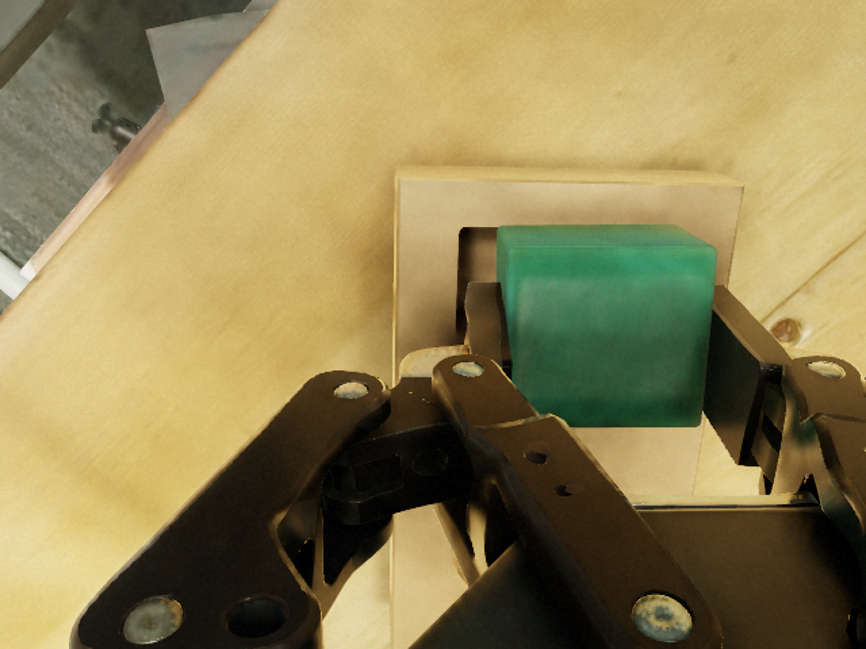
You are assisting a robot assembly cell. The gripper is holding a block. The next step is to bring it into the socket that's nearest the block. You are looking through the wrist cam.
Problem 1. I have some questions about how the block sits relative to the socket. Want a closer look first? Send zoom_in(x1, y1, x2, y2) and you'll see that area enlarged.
zoom_in(436, 70, 866, 500)
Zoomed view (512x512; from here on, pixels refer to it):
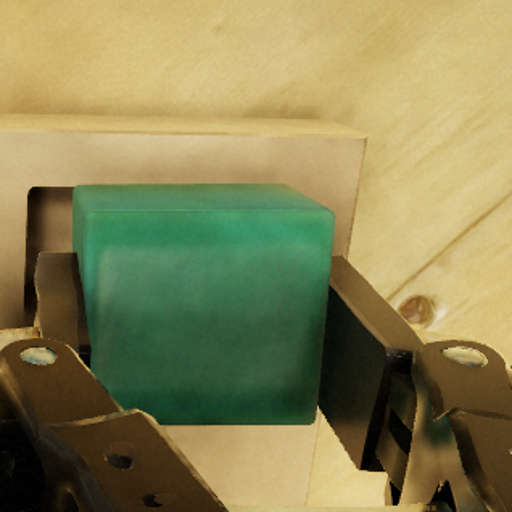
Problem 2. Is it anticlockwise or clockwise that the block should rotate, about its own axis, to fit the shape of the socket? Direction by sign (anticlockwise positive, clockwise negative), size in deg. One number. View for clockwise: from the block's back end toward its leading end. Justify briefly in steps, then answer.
Across its leading end, its midline runs from (70, 280) to (279, 279)
Matched to the socket, that would run from (70, 277) to (279, 282)
So it's rolled about 2° anticlockwise
Answer: -2
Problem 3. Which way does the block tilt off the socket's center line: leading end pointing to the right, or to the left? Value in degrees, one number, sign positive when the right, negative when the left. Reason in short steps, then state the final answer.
Leading end at (175, 280)
20 mm back along its center line: (197, 310)
If it were straight, that would be at (205, 317)
The difference has a component of 7.7 px to the left
At about 5.82 px/mm, that's 7.7 / 5.82 = 1.3 mm
Its back end leans asin(1.3 / 20) = 4° that way, so its leading end points to the right
Answer: +4
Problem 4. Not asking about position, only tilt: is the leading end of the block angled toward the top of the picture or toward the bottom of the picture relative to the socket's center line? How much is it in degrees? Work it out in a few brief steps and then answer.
Leading end at (175, 280)
20 mm back along its center line: (197, 310)
If it were straight, that would be at (205, 317)
The difference has a component of 6.6 px toward the top of the picture
At about 5.56 px/mm, that's 6.6 / 5.56 = 1.2 mm
Its back end leans asin(1.2 / 20) = 3° that way, so its leading end points toward the bottom of the picture
Answer: down, 3°
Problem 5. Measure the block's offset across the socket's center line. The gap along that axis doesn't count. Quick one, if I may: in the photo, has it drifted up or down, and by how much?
Up, 2.7 mm
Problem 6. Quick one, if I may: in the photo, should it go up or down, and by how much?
Down, 2.7 mm
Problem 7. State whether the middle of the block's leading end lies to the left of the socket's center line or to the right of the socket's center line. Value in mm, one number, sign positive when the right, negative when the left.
+7.5
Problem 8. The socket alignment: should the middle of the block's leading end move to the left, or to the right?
left
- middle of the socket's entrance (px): (130, 286)
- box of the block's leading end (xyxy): [68, 181, 288, 372]
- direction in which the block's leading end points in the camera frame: [-0.01, -0.28, 0.96]
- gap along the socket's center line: 4.6 mm
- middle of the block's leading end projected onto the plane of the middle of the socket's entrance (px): (169, 272)
